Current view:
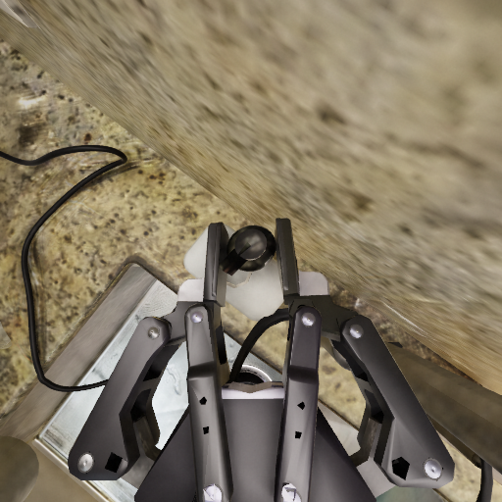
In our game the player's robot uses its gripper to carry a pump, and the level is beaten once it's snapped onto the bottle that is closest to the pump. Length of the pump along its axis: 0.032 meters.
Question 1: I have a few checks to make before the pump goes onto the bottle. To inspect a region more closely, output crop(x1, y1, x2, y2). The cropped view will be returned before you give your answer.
crop(190, 200, 300, 310)
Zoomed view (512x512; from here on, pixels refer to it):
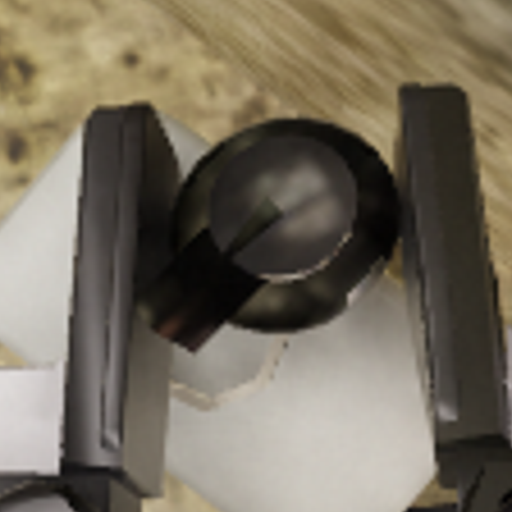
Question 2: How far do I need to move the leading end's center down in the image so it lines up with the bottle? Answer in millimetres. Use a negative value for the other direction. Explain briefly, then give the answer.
Leading end at (287, 234), bottle at (207, 328)
Gap along the axis ≈ 3.0 mm
Pushed straight on, it lands at (287, 237)
Its miss has a component of 91.0 px up in the image
Scale that way ≈ 8.27 px/mm
Offset = 91.0 / 8.27 = 11.0 mm
=> 11.0
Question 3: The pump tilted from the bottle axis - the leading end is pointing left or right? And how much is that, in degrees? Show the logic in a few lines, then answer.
Leading end at (287, 234)
30 mm back along its center line: (281, 204)
If it were straight, that would be at (282, 197)
The difference has a component of 0.8 px left
At about 10.7 px/mm, that's 0.8 / 10.7 = 0.1 mm
Its back end leans asin(0.1 / 30) = 0° that way
=> 0 degrees
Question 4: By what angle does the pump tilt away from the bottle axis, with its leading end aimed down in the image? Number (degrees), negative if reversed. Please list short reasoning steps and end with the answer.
Leading end at (287, 234)
30 mm back along its center line: (281, 204)
If it were straight, that would be at (282, 197)
The difference has a component of 7.1 px down in the image
At about 10.6 px/mm, that's 7.1 / 10.6 = 0.7 mm
Its back end leans asin(0.7 / 30) = 1° that way, so its leading end points up in the image
=> -1
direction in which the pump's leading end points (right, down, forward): [0.02, 0.09, 1.00]
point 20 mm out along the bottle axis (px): (190, 321)
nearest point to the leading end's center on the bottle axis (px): (205, 327)
